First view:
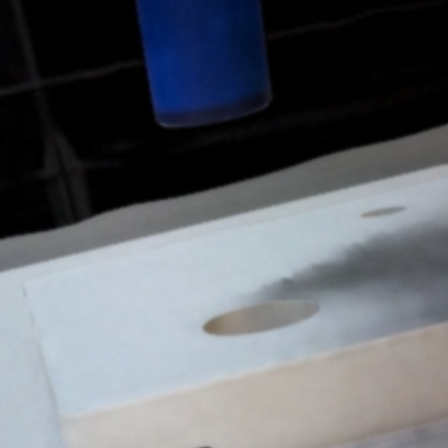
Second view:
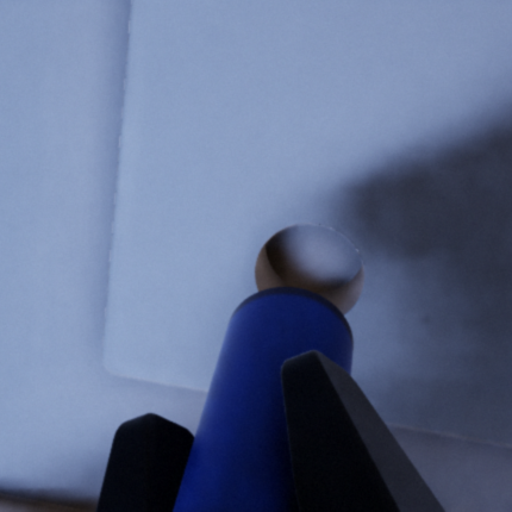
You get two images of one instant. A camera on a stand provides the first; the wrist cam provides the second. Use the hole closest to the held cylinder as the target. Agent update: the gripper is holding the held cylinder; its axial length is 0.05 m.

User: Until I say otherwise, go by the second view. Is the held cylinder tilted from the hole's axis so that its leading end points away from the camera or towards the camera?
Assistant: Towards
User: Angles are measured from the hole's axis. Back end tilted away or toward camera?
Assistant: away
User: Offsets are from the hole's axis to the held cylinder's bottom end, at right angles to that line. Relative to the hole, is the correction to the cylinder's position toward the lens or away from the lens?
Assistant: Away from the lens
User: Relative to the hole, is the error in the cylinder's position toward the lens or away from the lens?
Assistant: Toward the lens
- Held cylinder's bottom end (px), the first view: (213, 112)
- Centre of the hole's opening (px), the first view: (260, 316)
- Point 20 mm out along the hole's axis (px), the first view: (235, 180)
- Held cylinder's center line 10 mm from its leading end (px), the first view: (202, 39)
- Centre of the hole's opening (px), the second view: (309, 275)
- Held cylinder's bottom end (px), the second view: (289, 339)
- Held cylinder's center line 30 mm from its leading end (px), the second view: (258, 498)
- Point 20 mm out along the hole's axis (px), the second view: (298, 327)
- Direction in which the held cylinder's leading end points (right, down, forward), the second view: [0.18, -0.47, 0.87]
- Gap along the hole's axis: 30 mm
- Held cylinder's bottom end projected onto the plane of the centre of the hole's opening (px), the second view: (307, 259)
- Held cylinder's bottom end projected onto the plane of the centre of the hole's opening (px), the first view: (250, 314)
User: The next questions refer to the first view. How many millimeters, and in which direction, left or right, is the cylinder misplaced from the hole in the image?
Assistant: 1 mm, left
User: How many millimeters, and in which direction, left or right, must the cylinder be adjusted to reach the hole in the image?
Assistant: 1 mm, right
